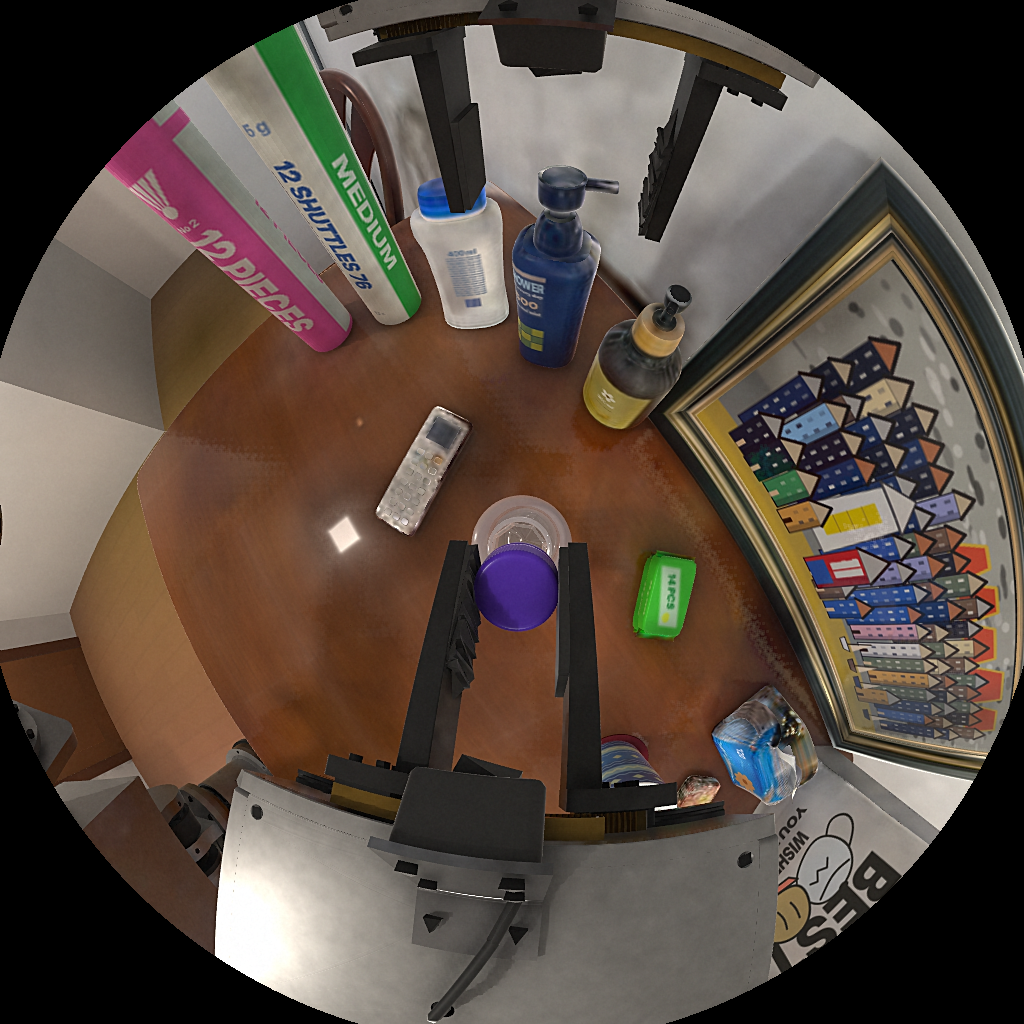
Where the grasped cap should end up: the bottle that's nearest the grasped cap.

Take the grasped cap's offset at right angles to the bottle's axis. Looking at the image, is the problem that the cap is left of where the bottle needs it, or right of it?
It's right of it.
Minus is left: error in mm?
1.0 mm
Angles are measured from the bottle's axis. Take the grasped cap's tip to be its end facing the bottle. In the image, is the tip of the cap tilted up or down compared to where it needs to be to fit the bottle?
up
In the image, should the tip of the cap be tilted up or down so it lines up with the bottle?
down
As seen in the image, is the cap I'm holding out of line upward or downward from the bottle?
downward
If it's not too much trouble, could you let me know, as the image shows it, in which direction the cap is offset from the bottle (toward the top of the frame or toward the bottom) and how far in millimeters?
Toward the bottom of the frame, 10.3 mm
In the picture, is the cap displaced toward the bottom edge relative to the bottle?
Yes
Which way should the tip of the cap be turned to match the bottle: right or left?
Left
